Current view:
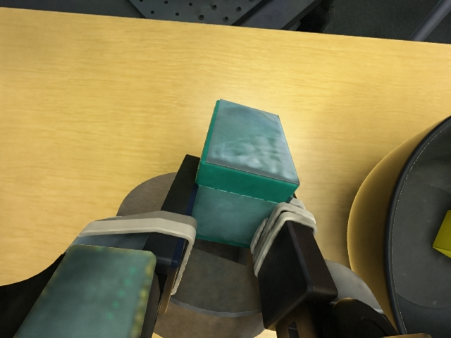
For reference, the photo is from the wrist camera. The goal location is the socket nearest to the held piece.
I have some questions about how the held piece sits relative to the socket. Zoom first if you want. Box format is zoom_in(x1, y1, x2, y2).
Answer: zoom_in(70, 50, 320, 300)
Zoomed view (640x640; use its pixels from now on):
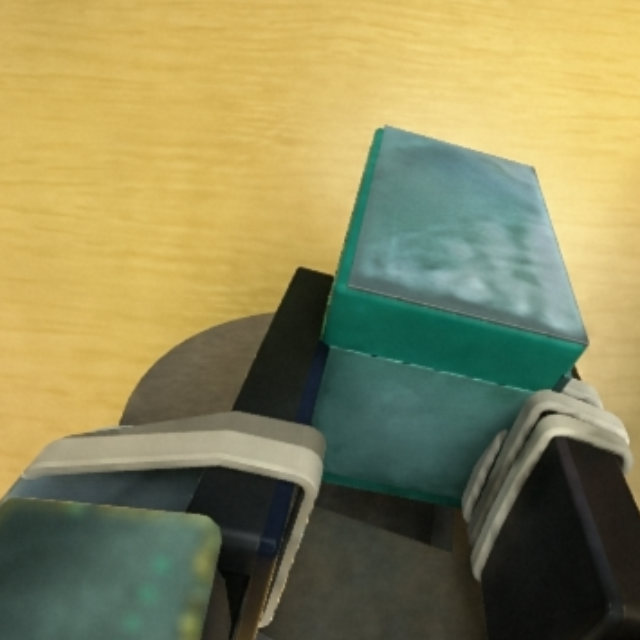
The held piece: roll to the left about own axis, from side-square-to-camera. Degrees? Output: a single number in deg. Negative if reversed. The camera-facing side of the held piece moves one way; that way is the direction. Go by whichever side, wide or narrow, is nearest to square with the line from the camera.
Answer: -12
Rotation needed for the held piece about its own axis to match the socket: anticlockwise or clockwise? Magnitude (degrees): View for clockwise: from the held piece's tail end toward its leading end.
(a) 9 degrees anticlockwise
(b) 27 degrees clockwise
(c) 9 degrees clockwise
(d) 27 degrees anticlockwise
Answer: c
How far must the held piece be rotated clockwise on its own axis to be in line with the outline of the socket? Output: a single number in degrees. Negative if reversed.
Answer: 9
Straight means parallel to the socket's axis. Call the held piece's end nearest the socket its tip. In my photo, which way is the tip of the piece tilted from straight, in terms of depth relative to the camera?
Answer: Away from the camera
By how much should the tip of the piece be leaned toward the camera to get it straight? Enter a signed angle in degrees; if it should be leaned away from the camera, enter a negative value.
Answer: 16°
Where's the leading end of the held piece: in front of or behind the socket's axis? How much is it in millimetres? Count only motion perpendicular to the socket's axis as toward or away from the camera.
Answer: Behind, 2 mm
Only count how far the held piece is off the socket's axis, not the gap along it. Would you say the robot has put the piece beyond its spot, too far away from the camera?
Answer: Yes
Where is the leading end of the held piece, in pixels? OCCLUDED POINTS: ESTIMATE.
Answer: (391, 389)
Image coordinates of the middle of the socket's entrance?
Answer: (377, 422)
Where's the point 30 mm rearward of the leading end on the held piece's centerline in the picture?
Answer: (444, 255)
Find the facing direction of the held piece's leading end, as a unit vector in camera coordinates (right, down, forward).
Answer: [-0.25, 0.72, 0.65]
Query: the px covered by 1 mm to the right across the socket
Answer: 5.6
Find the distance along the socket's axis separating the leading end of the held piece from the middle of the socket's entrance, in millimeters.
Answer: 6 mm
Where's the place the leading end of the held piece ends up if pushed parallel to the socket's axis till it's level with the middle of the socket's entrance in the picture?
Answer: (382, 417)
